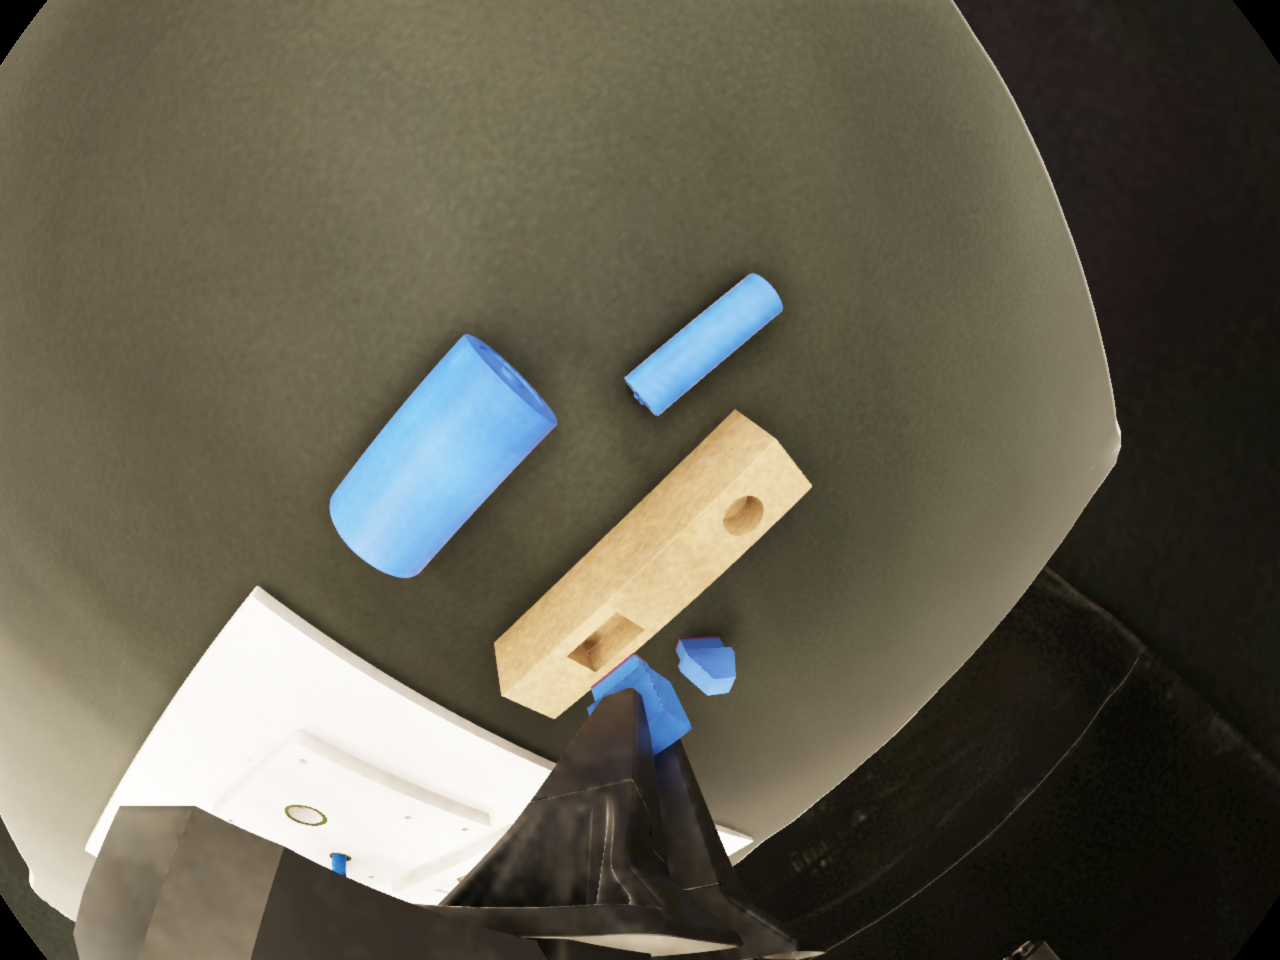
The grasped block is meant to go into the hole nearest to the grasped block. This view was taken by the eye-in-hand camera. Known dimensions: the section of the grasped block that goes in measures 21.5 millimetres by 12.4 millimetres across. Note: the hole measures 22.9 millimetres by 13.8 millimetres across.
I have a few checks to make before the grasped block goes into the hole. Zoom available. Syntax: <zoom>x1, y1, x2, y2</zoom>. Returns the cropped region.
<zoom>510, 540, 680, 710</zoom>
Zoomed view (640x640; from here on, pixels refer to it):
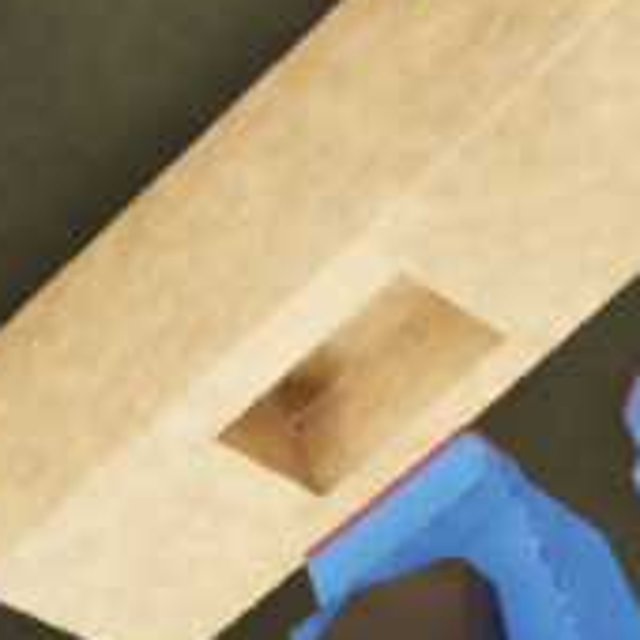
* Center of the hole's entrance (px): [360, 389]
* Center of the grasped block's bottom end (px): [416, 512]
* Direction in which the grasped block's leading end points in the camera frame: [-0.28, -0.36, 0.89]
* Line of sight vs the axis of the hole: 46.0°
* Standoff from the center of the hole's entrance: 16.8 mm
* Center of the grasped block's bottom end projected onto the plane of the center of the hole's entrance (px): [362, 371]

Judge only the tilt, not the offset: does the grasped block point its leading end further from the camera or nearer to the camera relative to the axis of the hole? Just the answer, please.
Further

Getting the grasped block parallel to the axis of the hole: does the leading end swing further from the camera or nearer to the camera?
Nearer

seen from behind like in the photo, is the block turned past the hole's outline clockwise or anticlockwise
clockwise

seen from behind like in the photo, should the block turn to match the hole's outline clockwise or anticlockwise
anticlockwise

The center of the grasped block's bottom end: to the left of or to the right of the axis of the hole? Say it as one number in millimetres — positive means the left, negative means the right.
-0.7

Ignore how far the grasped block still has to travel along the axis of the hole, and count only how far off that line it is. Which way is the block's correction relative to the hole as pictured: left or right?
Left

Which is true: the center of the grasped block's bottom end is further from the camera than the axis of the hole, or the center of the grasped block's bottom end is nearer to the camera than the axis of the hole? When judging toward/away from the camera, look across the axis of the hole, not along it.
Nearer

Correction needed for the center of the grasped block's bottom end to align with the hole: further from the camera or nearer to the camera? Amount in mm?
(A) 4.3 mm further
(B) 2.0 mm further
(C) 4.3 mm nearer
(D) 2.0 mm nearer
B
